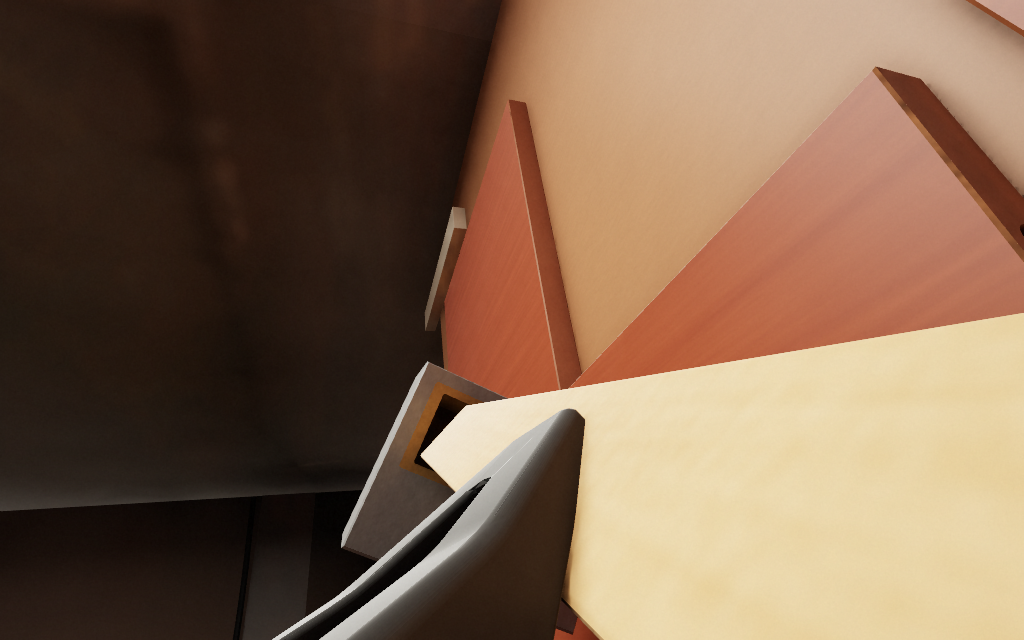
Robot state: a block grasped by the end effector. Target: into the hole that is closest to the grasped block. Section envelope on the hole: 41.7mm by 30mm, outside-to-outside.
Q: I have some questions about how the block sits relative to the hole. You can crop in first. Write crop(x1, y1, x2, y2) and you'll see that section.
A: crop(380, 310, 680, 610)
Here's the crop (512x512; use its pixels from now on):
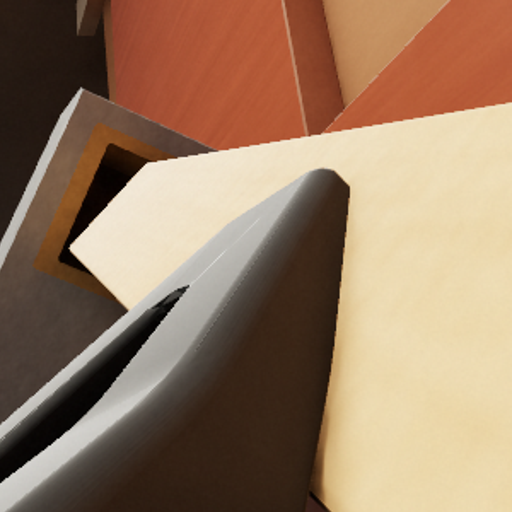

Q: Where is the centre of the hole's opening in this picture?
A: (162, 233)

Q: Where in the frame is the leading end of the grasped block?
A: (166, 260)

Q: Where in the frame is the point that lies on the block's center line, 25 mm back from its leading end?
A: (188, 270)

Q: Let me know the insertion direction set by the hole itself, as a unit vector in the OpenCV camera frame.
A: [-0.30, 0.27, 0.91]

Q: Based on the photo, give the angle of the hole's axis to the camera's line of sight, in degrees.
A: 14

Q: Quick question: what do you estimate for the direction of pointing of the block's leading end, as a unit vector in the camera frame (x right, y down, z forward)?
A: [-0.25, 0.19, 0.95]

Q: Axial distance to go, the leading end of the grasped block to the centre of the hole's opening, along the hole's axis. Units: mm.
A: Unclear when looking along the axis: roughly 0 to 13 mm. A side view would help.

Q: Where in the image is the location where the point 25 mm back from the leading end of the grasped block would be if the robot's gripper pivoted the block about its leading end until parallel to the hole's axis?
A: (195, 259)

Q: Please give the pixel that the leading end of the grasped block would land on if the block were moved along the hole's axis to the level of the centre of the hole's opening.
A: (163, 260)

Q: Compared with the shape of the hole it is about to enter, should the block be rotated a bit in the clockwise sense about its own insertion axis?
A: No

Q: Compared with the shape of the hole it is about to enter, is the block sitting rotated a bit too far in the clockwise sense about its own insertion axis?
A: Yes

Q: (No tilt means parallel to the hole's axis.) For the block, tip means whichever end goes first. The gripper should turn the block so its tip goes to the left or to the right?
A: So the tip goes to the left.

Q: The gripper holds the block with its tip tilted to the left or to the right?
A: The tip is tilted to the right.

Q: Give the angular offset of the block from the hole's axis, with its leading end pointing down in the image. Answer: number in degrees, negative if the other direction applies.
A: -5

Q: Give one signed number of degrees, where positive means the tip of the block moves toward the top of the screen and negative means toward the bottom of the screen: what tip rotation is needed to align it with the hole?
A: -5

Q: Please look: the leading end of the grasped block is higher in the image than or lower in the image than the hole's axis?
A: Lower

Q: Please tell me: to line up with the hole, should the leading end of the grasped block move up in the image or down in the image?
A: Up
